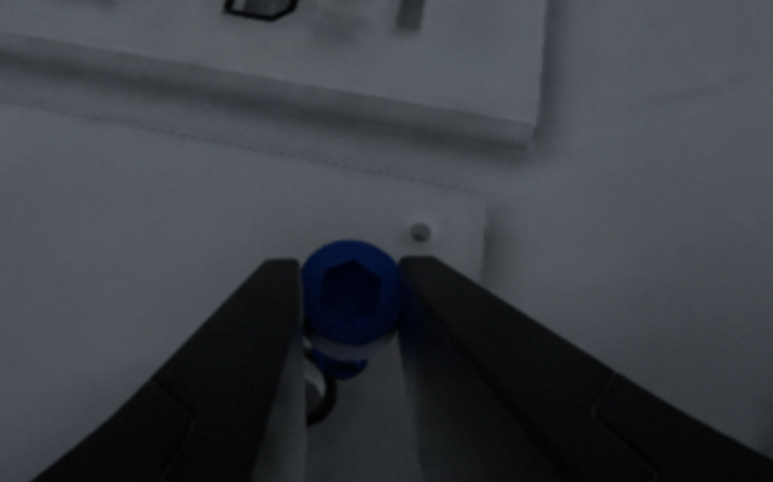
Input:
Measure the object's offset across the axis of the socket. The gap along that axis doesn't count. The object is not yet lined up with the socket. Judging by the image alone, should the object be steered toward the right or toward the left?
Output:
Toward the left

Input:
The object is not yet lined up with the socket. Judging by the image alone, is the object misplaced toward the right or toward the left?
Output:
Toward the right

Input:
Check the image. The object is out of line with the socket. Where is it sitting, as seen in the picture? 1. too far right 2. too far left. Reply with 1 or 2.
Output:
1

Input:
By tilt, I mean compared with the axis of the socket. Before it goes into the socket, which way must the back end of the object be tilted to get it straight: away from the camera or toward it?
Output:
The back end must be tilted 8° away from the camera.

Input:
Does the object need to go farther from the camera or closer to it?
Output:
Closer to the camera, by 2.7 mm.

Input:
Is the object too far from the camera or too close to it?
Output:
Too far from the camera, by 2.7 mm.

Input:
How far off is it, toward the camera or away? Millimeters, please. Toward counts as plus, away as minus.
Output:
-2.7 mm
